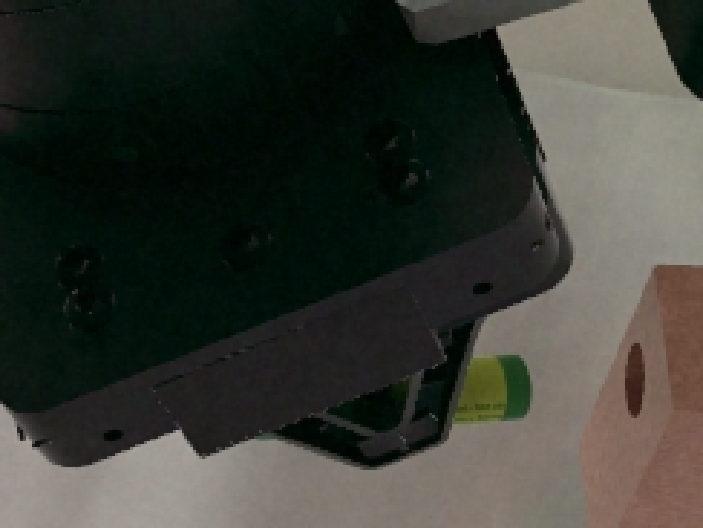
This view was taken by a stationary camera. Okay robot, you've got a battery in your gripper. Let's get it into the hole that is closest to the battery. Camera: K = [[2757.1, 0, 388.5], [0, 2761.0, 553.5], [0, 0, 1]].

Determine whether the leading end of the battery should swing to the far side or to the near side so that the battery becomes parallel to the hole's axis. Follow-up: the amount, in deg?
10° to the near side

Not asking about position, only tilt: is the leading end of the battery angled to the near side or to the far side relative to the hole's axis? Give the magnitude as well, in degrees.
10° to the far side

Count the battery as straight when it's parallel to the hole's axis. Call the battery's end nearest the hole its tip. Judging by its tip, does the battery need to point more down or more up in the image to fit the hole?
down

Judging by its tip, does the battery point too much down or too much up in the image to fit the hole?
up

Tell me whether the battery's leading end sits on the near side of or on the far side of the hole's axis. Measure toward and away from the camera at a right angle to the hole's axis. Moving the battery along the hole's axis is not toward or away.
far side
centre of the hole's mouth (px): (635, 380)
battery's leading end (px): (526, 386)
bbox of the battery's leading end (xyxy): [513, 353, 539, 419]
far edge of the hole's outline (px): (625, 380)
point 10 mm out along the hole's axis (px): (570, 379)
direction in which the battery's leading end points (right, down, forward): [0.94, -0.09, 0.33]
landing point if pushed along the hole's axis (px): (621, 388)
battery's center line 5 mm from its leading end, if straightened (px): (494, 385)
